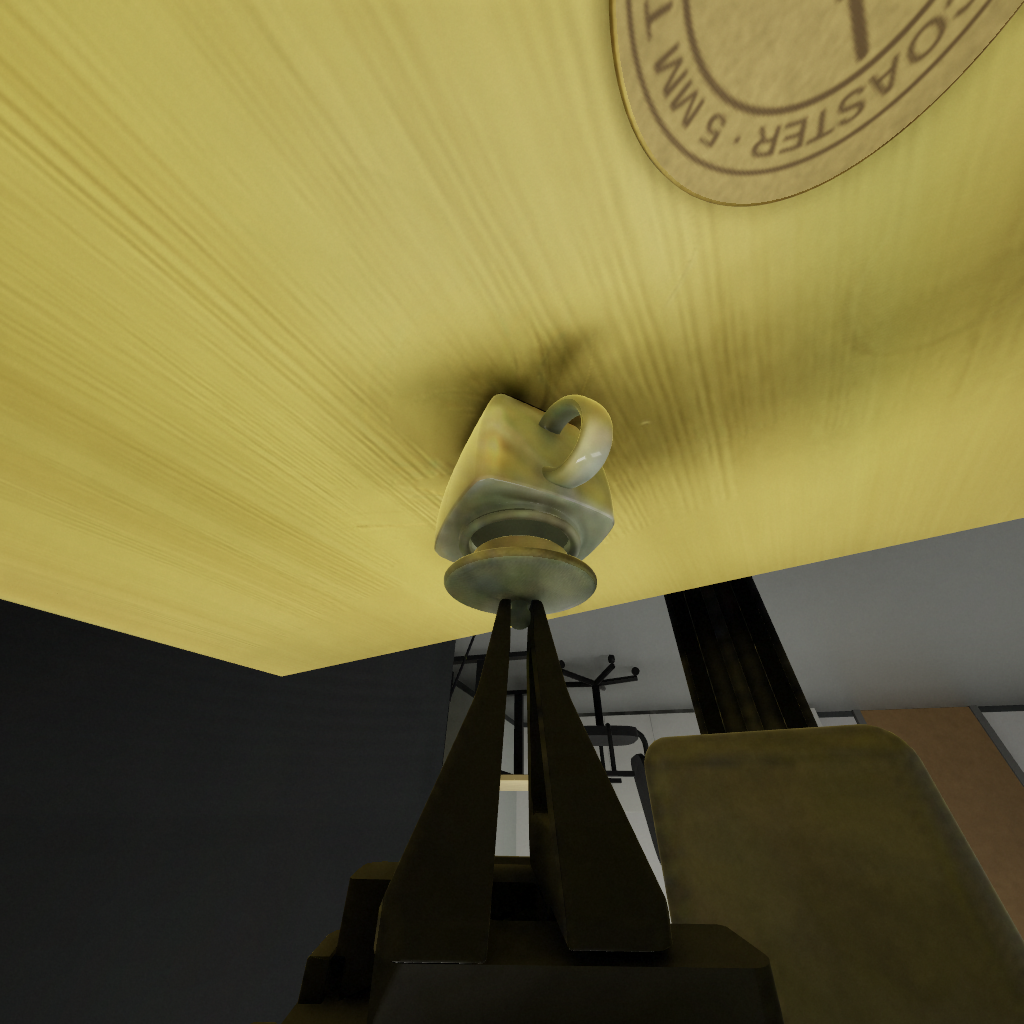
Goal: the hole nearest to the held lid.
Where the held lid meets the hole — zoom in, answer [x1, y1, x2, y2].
[440, 430, 660, 650]
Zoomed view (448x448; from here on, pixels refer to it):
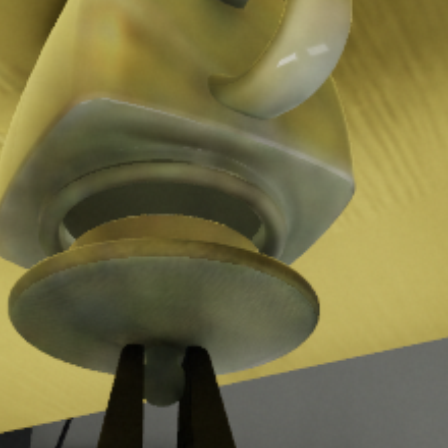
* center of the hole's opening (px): (161, 247)
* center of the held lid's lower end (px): (163, 263)
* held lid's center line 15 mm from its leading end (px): (162, 338)
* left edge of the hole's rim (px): (55, 247)
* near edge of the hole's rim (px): (161, 182)
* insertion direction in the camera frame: [0.01, -0.78, 0.63]
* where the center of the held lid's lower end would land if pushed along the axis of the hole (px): (163, 242)
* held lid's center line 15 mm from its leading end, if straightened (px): (163, 336)

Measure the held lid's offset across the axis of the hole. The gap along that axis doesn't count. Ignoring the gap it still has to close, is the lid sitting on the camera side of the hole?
Yes

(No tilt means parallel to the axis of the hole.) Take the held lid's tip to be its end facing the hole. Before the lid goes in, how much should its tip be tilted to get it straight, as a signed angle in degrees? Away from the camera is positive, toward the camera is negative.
+4°
